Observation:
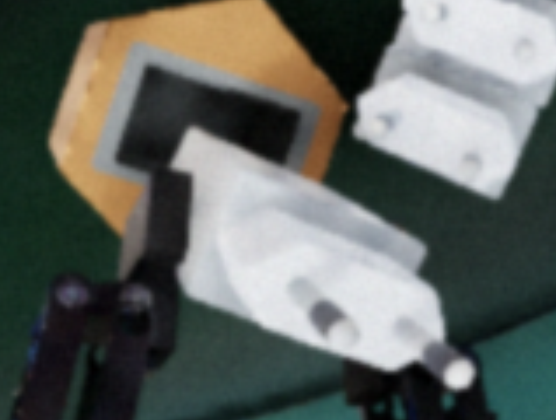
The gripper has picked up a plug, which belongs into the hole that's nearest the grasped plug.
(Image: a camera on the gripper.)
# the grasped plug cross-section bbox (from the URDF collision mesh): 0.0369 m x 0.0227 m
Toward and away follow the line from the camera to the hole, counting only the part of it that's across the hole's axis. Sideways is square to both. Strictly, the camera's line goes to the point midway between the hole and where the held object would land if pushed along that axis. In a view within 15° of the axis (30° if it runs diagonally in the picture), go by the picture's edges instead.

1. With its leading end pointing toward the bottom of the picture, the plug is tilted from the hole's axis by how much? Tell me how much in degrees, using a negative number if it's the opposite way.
-3

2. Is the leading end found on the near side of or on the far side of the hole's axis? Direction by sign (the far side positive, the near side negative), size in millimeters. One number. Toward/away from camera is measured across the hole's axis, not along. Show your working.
Leading end at (240, 204), hole at (210, 136)
Gap along the axis ≈ 4.6 mm
Pushed straight in, it lands at (235, 200)
Its miss has a component of 53.2 px to the far side
Scale that way ≈ 4.22 px/mm
Offset = 53.2 / 4.22 = 12.6 mm
Final answer: 12.6

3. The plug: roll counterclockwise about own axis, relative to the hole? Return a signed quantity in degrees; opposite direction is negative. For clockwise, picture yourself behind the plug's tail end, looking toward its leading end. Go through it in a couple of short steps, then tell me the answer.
Across its leading end, its midline runs from (218, 249) to (263, 158)
Matched to the hole, that would run from (224, 251) to (257, 156)
So it's rolled about 7° clockwise
Final answer: -7

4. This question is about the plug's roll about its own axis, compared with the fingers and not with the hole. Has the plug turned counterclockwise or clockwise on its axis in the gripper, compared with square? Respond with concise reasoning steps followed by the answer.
Across its leading end, its midline runs from (218, 249) to (263, 158)
Square in the fingers, that would run from (226, 252) to (255, 156)
So it's rolled about 9° clockwise
Final answer: clockwise

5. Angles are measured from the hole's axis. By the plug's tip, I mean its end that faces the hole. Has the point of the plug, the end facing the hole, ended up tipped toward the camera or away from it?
Away from it

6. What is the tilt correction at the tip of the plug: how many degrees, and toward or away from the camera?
2° toward the camera

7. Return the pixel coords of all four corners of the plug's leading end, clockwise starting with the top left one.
(189, 124), (332, 190), (289, 278), (144, 218)

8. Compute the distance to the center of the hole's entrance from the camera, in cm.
17.3 cm

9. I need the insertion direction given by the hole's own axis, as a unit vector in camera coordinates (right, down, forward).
[-0.26, -0.01, 0.97]

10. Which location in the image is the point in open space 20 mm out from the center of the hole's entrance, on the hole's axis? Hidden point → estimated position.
(236, 148)

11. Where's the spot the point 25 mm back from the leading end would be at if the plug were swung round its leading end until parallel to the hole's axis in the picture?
(278, 230)

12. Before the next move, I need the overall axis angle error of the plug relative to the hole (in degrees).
3
